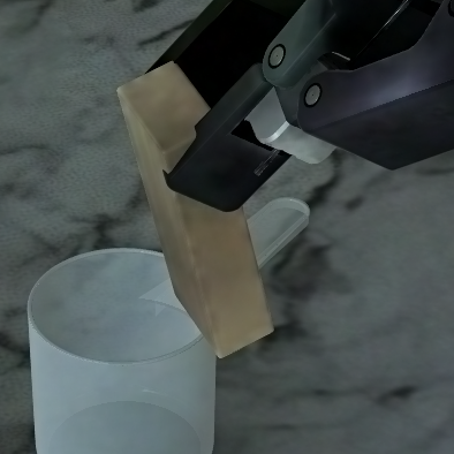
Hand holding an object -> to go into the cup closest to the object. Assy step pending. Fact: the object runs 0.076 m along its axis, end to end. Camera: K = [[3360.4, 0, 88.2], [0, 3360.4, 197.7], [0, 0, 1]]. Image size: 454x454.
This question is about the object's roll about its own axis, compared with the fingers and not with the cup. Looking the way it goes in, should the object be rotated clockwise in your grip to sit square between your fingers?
Yes
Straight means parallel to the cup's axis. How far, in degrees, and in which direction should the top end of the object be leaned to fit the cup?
10° to the right
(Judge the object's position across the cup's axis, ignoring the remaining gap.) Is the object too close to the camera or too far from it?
Too close
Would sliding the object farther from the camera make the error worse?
No
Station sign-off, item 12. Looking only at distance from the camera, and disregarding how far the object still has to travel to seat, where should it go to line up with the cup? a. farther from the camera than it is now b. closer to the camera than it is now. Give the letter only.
a
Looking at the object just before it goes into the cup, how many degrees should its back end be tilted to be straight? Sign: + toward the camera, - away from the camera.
-13°
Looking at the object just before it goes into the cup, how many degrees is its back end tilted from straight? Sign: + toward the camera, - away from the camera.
+13°
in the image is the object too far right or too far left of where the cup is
too far right
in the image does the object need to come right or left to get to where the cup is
left
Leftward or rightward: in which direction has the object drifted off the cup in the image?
Rightward
